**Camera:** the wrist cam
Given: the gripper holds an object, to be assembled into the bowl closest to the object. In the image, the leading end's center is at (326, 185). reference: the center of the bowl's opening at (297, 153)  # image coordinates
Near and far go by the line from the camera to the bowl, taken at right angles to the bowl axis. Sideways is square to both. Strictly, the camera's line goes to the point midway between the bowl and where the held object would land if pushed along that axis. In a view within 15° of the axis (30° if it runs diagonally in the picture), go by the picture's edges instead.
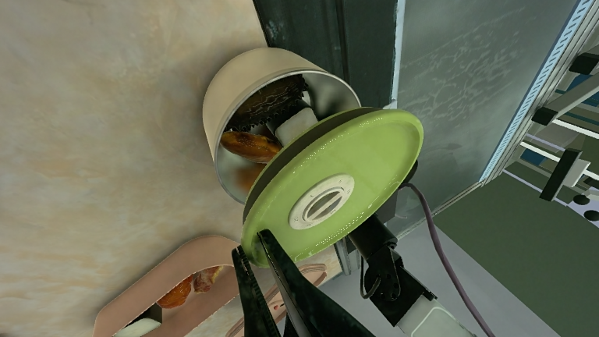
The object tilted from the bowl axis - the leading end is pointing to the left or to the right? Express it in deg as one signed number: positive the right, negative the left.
0
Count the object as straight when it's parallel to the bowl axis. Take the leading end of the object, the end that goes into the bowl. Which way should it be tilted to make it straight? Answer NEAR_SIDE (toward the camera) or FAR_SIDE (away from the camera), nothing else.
FAR_SIDE
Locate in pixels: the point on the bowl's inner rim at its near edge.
(249, 95)
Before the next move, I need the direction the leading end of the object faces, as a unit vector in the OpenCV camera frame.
[-0.51, -0.65, 0.56]
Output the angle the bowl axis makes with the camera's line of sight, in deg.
44
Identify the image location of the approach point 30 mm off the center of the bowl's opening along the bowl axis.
(317, 178)
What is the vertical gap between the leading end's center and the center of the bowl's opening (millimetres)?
38.5
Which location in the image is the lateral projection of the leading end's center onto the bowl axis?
(324, 186)
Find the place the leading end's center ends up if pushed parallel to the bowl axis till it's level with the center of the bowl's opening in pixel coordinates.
(298, 152)
